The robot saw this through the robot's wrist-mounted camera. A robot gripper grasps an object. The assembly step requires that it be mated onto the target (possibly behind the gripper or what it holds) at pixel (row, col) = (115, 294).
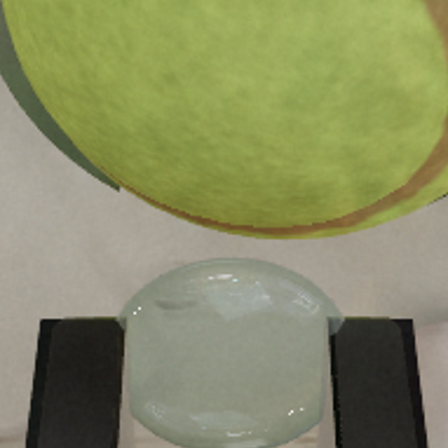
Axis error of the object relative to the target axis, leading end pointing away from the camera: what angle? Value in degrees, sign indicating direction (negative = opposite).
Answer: -2
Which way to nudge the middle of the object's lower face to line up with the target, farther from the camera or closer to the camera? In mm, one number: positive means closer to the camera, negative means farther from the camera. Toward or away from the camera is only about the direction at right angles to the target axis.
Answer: +5.2
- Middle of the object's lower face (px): (230, 333)
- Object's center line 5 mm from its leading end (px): (230, 375)
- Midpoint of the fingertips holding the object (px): (229, 398)
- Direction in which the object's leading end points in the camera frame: [-0.02, -0.56, 0.83]
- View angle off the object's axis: 43°
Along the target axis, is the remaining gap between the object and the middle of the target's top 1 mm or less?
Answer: No
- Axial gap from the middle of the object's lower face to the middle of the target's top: 25.4 mm
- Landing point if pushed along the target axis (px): (232, 158)
